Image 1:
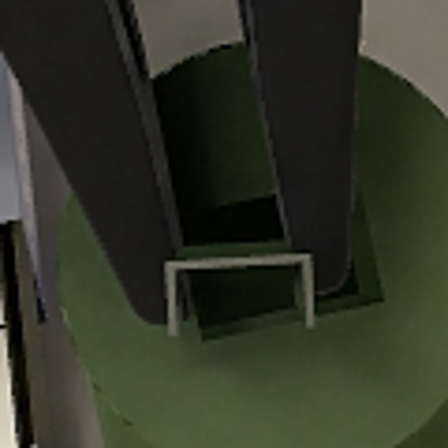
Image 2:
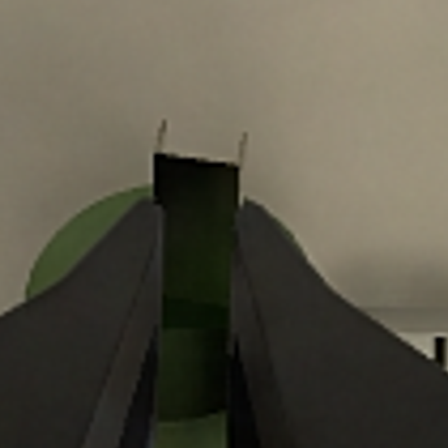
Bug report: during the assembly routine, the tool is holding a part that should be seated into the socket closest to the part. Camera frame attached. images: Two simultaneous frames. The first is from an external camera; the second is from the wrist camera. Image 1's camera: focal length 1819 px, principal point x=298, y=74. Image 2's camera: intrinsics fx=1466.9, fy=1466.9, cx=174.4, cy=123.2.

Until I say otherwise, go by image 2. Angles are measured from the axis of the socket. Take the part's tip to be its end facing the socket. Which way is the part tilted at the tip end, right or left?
Left

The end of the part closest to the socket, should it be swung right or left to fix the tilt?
It should be swung right.

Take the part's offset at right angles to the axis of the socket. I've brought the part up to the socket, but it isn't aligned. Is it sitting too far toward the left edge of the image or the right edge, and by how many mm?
The right edge, 3.3 mm

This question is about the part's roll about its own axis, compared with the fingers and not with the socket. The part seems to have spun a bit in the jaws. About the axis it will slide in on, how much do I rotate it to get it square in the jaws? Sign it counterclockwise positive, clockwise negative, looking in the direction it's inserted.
8.5°

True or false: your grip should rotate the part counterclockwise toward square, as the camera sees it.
True

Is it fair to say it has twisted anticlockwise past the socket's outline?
No

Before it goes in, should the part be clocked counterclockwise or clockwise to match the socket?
counterclockwise
